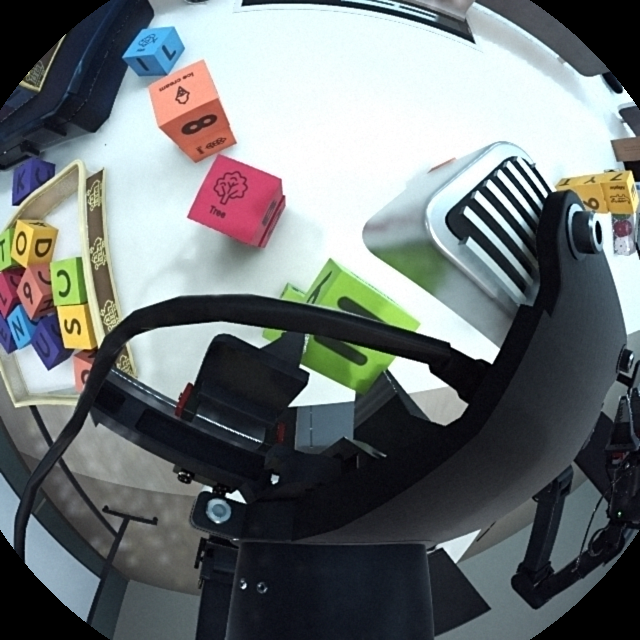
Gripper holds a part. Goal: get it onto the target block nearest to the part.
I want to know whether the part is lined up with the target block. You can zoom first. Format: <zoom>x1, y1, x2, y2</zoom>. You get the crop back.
<zoom>180, 140, 430, 390</zoom>
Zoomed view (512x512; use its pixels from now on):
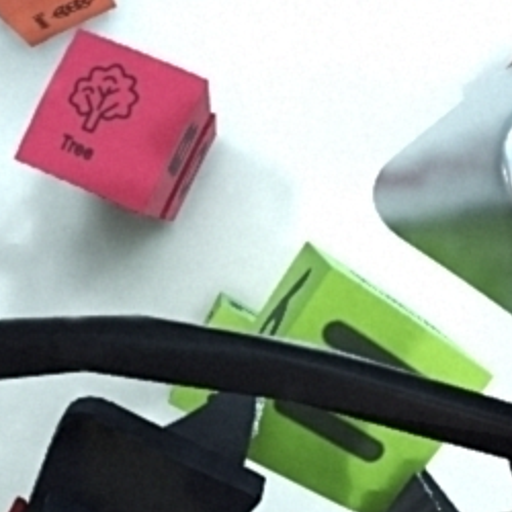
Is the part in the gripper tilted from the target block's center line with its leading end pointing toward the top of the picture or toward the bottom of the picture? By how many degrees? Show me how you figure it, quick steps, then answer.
Leading end at (328, 345)
10 mm back along its center line: (333, 356)
If it were straight, that would be at (335, 353)
The difference has a component of 3.1 px toward the bottom of the picture
At about 3.23 px/mm, that's 3.1 / 3.23 = 1.0 mm
Its tail end leans asin(1.0 / 10) = 6° that way, so its leading end points toward the top of the picture
Answer: 6 degrees up
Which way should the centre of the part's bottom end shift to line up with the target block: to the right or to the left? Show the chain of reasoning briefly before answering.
Leading end at (328, 345), target block at (244, 381)
Gap along the axis ≈ 58.9 mm
Pushed straight on, it lands at (301, 316)
Its miss has a component of 57.9 px to the right
Scale that way ≈ 2.33 px/mm
Offset = 57.9 / 2.33 = 24.8 mm
Answer: Left
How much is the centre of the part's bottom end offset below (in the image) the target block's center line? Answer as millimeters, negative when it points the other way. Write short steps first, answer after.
Leading end at (328, 345), target block at (244, 381)
Gap along the axis ≈ 58.9 mm
Pushed straight on, it lands at (301, 316)
Its miss has a component of 63.2 px toward the top of the picture
Scale that way ≈ 2.28 px/mm
Offset = 63.2 / 2.28 = 27.7 mm
Answer: -27.7
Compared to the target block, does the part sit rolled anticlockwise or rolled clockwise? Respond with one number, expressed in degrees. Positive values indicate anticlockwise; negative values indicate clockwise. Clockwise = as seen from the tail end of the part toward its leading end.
-1
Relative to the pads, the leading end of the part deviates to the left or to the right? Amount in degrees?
Can't tell exactly from this view: probably between 42 degrees left and 35 degrees right. I'd look again from closer, or from another side.
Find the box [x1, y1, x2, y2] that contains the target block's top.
[166, 303, 322, 452]
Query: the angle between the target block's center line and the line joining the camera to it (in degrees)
16
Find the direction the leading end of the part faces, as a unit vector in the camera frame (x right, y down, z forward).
[-0.08, -0.35, 0.94]
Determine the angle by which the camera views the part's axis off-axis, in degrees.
20
